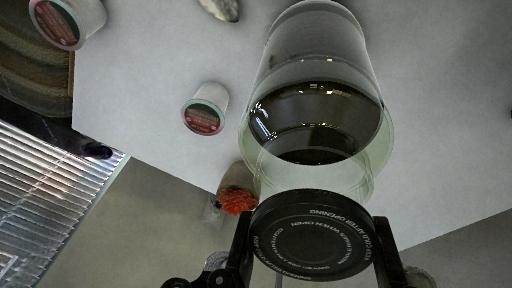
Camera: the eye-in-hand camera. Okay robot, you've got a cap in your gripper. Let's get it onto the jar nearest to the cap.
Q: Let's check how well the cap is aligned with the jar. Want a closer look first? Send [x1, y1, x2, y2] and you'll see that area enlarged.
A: [210, 38, 460, 288]
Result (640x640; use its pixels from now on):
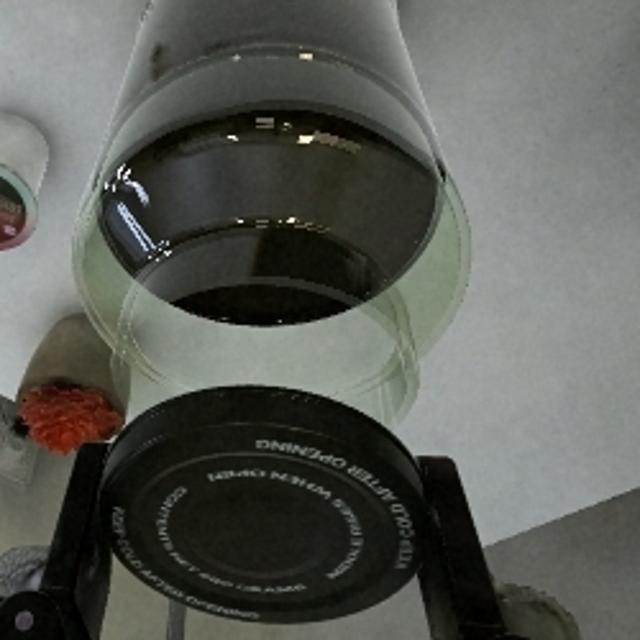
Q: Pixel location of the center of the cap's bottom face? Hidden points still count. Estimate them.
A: (256, 498)
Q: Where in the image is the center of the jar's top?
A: (258, 385)
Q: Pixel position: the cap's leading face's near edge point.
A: (257, 383)
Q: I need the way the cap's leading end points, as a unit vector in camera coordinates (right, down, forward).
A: [0.16, -0.57, 0.81]
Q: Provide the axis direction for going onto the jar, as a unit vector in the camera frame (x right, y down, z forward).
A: [0.16, -0.67, 0.73]
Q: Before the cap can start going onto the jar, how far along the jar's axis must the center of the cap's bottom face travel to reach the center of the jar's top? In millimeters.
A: 10.3 mm
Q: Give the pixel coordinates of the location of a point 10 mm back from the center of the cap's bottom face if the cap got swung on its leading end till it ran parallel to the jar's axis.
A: (256, 542)
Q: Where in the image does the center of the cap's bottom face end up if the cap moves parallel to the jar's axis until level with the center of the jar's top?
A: (257, 456)
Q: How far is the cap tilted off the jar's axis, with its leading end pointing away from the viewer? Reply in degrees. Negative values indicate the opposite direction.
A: 7
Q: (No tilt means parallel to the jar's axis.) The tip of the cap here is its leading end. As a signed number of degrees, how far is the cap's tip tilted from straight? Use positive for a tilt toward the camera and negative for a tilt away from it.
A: -7°
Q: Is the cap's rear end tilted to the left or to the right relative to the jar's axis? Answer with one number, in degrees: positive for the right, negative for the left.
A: 1
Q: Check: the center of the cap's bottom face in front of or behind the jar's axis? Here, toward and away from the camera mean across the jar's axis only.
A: behind
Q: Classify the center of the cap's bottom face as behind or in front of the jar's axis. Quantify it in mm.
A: 25.3 mm behind
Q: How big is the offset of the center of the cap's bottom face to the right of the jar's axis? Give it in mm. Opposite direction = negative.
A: 0.0
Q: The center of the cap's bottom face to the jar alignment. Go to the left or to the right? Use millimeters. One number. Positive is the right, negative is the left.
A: 0.0
